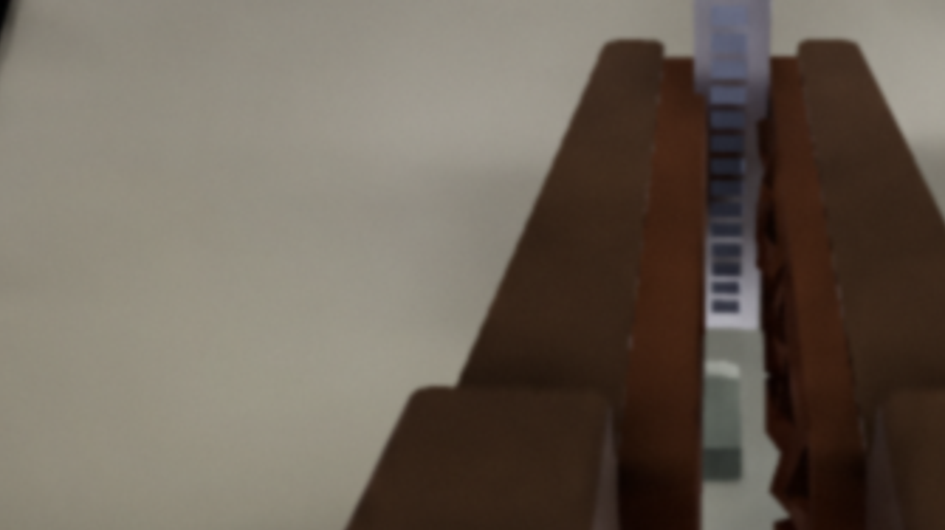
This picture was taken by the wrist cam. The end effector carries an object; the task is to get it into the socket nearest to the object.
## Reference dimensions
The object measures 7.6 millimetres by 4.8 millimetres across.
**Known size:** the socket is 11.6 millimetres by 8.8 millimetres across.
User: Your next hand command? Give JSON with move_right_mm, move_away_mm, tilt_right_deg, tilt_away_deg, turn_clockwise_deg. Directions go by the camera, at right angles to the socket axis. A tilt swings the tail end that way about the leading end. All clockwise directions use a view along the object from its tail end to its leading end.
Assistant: {"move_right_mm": -5.5, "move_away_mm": -0.8, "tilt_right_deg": -9, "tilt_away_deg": -7, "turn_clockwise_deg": 0}
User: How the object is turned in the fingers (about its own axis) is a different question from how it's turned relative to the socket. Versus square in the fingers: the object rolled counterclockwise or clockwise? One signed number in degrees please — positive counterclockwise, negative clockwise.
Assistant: -1
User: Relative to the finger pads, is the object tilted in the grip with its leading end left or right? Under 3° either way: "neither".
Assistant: neither
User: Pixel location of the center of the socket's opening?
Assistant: (694, 419)
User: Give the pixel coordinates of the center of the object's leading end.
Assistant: (727, 292)
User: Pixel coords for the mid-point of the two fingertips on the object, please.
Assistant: (729, 125)
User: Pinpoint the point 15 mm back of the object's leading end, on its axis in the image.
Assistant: (729, 150)
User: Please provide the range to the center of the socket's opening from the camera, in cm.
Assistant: 9.2 cm
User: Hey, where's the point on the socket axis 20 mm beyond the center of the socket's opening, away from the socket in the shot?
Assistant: (658, 300)
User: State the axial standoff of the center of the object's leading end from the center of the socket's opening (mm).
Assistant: 17.4 mm
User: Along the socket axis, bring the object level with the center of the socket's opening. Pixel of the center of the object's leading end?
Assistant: (749, 396)
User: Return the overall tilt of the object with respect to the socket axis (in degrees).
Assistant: 11°
